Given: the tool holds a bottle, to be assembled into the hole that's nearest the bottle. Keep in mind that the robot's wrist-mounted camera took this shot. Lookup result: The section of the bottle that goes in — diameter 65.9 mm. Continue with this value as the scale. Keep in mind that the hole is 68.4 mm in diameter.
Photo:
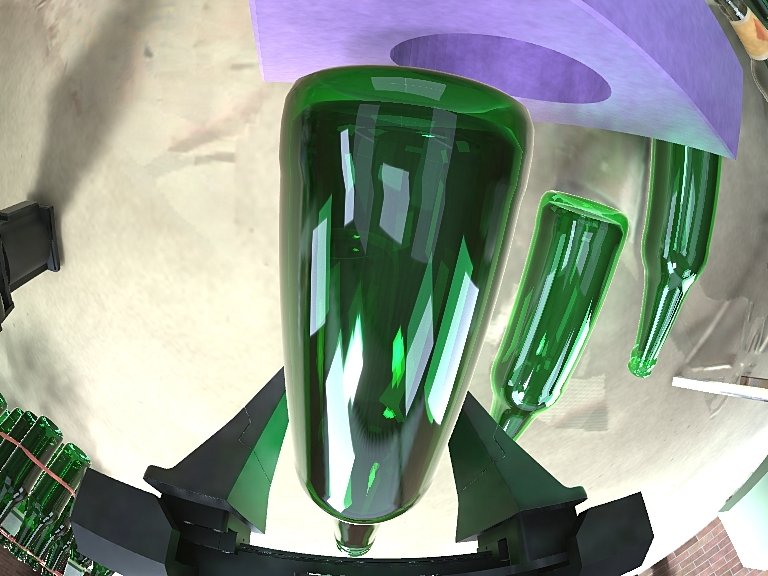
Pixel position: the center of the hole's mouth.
(500, 73)
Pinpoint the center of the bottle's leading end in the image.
(412, 88)
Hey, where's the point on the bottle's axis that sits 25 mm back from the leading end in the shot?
(401, 177)
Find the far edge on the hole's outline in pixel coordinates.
(488, 91)
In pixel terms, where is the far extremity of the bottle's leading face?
(422, 103)
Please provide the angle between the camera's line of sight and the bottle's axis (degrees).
80
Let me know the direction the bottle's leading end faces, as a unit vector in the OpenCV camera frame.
[0.11, -0.90, -0.43]
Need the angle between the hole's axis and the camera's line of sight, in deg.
75
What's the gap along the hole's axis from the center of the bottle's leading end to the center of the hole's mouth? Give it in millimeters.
12 mm
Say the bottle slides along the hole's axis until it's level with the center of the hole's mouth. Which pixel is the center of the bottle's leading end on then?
(418, 47)
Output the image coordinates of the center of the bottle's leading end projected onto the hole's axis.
(495, 110)
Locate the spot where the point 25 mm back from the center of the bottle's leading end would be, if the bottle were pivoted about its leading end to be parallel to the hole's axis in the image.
(401, 177)
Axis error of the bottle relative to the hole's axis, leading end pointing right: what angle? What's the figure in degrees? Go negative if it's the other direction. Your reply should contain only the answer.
0
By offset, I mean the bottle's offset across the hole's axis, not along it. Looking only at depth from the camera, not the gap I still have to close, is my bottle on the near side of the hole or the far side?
It's on the near side.
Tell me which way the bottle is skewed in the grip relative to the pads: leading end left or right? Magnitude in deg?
1 degree left
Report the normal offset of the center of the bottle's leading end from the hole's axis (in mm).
29
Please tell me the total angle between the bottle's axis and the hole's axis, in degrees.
0
